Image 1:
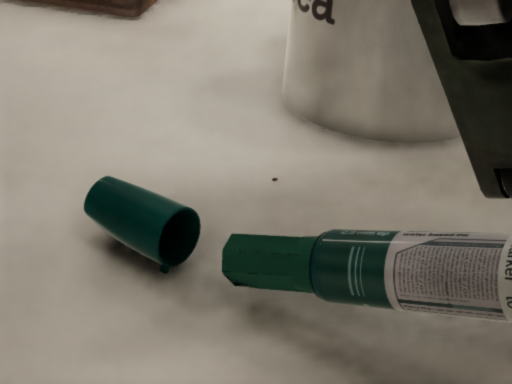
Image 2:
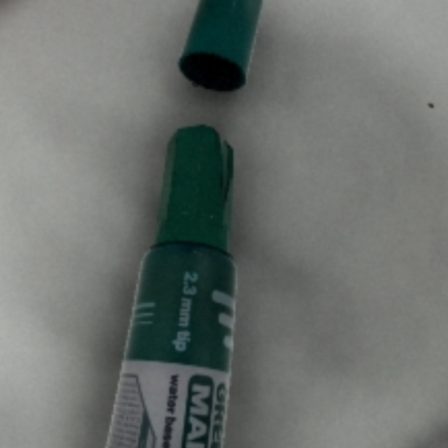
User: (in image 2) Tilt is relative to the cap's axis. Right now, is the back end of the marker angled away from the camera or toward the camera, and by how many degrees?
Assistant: Toward the camera, 16 degrees
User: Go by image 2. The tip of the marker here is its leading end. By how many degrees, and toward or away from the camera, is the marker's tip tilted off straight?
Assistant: 16 degrees, away from the camera.
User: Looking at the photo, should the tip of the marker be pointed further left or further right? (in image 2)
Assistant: It should be pointed further right.
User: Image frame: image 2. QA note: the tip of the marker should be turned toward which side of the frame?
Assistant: Right
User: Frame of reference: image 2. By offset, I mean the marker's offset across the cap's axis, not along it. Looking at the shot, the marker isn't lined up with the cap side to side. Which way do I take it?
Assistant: Left
